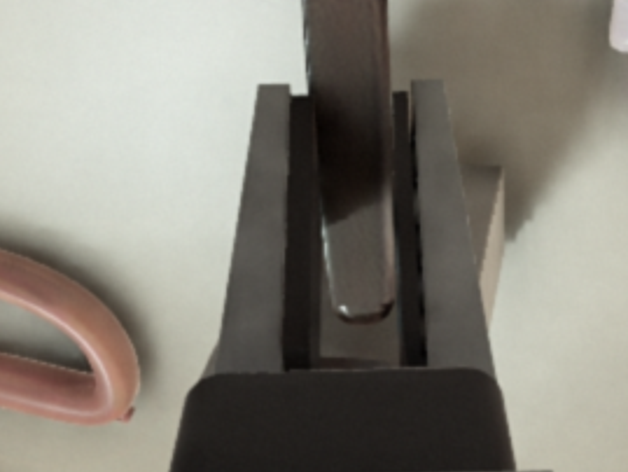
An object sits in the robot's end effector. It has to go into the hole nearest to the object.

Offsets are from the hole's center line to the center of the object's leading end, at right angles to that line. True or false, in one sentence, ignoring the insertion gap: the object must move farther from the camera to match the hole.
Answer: False, it must not move farther from the camera.
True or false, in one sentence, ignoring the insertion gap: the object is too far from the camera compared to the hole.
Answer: True, it is too far from the camera.
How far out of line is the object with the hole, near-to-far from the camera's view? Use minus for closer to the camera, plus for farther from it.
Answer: +6.1 mm
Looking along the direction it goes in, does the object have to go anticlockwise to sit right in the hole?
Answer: No
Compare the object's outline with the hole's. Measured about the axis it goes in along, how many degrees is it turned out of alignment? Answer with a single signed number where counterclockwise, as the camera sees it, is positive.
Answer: +12 degrees
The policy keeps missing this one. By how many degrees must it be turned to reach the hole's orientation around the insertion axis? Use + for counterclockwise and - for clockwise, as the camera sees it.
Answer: -12°
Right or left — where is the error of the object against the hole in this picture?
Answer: Right
